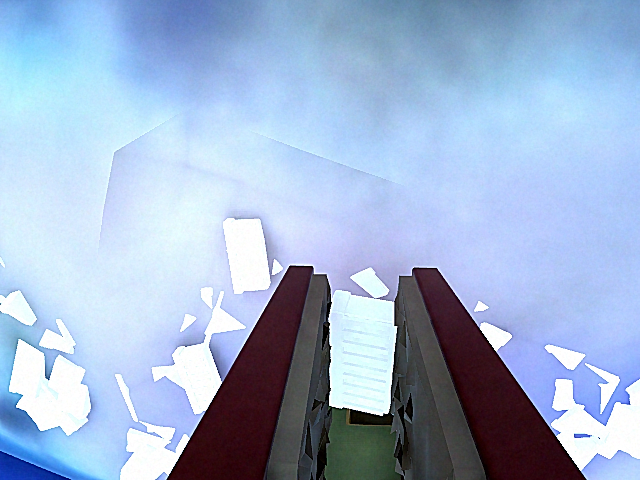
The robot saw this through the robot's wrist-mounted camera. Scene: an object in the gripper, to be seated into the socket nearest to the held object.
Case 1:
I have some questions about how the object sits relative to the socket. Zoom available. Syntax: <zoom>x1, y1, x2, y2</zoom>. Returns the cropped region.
<zoom>200, 170, 510, 480</zoom>
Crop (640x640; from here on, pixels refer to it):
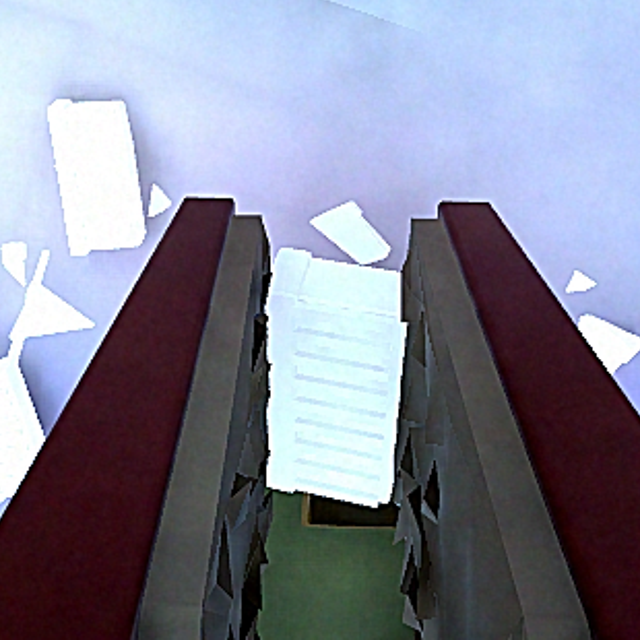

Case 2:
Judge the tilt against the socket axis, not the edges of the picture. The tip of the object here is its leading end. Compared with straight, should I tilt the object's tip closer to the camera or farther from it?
Closer to the camera.

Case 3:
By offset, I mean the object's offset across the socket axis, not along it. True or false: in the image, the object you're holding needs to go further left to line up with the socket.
False

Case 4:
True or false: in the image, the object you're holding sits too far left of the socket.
True

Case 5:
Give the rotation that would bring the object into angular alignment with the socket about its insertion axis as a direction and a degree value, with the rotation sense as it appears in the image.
anticlockwise 11 deg

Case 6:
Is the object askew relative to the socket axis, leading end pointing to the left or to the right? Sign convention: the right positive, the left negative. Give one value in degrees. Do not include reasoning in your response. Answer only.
-2

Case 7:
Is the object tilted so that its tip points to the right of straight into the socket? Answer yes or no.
no

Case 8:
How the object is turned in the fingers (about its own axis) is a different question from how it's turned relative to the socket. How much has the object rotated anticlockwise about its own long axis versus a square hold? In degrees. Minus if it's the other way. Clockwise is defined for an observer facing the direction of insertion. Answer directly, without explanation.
-12

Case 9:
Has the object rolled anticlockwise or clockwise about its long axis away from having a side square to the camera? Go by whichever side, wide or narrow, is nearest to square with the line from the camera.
clockwise

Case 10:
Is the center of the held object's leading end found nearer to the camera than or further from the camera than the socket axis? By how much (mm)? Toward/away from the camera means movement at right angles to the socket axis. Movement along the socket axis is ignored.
8.5 mm nearer

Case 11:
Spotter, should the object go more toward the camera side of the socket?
No

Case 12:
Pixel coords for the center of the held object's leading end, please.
(332,475)

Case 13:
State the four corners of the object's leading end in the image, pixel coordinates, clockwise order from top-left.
(280,438), (397,462), (387,516), (264,488)

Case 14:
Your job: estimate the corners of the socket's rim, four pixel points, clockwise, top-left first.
(308,483), (424,486), (430,528), (306,524)

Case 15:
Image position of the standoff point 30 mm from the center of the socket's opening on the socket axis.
(366,180)

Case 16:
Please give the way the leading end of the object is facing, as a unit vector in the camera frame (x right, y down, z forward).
[0.02, 0.82, 0.57]

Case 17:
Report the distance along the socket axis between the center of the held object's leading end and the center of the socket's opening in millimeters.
8.6 mm

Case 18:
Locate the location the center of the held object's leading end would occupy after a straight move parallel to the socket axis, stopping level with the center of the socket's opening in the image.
(333,569)
